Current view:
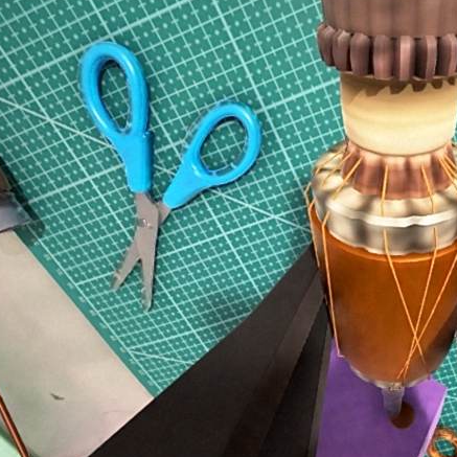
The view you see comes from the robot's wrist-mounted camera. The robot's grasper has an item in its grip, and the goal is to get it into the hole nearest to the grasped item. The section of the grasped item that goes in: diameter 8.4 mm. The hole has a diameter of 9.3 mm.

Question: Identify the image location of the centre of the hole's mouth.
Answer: [401, 414]

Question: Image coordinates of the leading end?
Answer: [392, 408]

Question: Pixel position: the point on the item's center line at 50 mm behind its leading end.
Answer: [394, 341]

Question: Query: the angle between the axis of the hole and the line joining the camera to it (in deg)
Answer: 20°

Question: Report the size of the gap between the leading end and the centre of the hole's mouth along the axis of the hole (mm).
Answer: 1 mm

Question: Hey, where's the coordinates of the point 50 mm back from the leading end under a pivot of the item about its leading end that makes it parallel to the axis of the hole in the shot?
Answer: [395, 338]

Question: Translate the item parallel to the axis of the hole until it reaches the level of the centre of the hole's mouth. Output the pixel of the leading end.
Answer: [392, 409]

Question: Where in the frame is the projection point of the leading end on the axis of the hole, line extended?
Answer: [401, 413]

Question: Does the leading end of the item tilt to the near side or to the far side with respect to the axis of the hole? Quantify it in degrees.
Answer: far side, 1°

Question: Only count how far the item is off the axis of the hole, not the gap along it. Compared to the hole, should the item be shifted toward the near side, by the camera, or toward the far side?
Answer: Toward the near side, 2 mm.

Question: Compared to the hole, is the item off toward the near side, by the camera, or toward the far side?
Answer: Toward the far side, 2 mm.

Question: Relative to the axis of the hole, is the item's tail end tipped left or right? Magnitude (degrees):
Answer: 0°

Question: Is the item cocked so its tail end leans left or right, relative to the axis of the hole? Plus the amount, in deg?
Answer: 0°

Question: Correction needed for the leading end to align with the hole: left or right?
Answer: right
